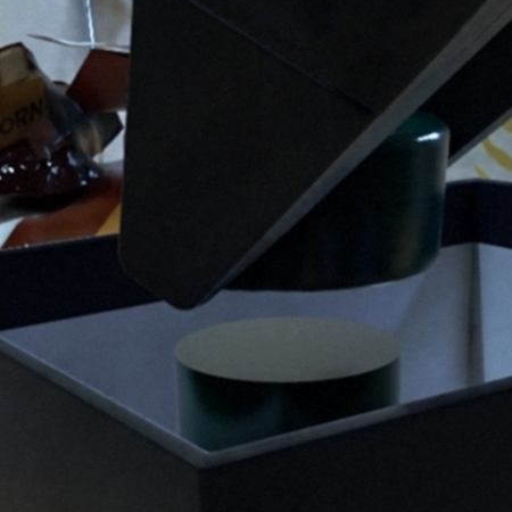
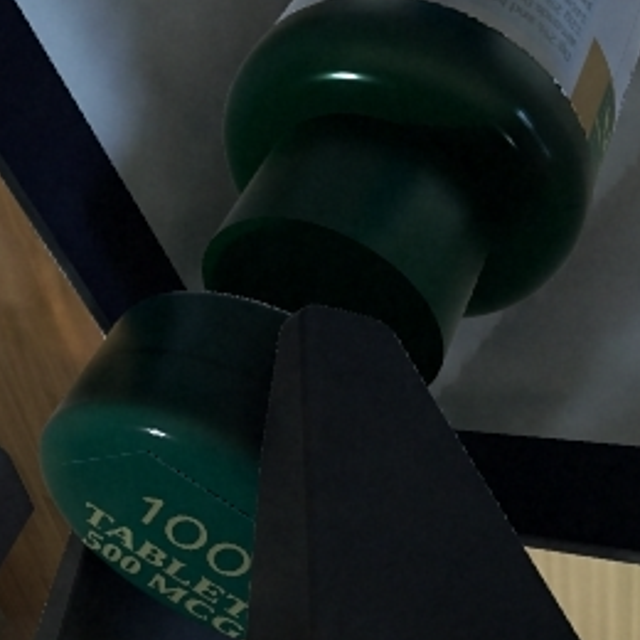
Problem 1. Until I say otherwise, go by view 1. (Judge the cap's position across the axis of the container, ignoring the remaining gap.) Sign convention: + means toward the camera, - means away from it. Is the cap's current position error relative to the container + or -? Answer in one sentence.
The error is +.
